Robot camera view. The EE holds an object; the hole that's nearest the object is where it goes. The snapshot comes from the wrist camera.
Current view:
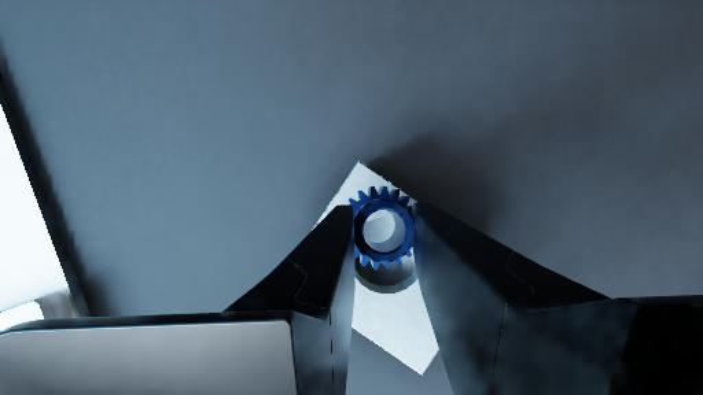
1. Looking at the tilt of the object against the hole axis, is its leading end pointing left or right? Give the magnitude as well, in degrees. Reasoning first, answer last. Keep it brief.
Leading end at [377, 224]
20 mm back along its center line: [383, 231]
If it were straight, that would be at [379, 230]
The difference has a component of 4.3 px right
At about 4.11 px/mm, that's 4.3 / 4.11 = 1.0 mm
Its rear end leans asin(1.0 / 20) = 3° that way, so its leading end points left
Answer: left, 3°
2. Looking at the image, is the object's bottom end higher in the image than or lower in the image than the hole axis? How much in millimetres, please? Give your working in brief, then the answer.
Leading end at [377, 224], hole at [386, 255]
Gap along the axis ≈ 14.7 mm
Pushed straight in, it lands at [375, 221]
Its miss has a component of 33.8 px toward the top of the picture
Scale that way ≈ 3.09 px/mm
Offset = 33.8 / 3.09 = 10.9 mm
Answer: higher, 10.9 mm
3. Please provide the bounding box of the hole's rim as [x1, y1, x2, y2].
[348, 217, 425, 293]
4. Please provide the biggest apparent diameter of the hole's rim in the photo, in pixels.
77 px
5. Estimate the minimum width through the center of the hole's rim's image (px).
76 px
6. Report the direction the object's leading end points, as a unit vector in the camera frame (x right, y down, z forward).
[-0.02, -0.02, 1.00]
